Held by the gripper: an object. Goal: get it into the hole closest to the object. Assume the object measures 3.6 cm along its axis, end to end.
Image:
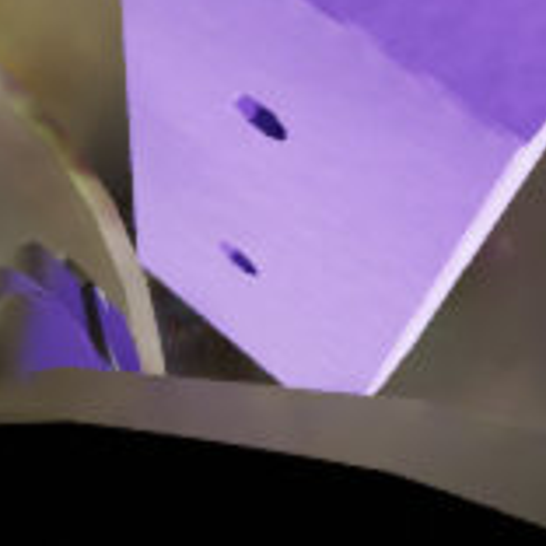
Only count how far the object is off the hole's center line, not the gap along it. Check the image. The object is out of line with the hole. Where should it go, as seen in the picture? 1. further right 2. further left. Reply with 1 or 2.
1
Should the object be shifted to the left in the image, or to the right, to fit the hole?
It should be shifted to the right.
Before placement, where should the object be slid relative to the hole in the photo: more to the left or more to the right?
It should be slid more to the right.
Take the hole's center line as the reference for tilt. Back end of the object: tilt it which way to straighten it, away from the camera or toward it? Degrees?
Toward the camera, 8°
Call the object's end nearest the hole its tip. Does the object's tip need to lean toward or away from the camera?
It needs to lean away from the camera.
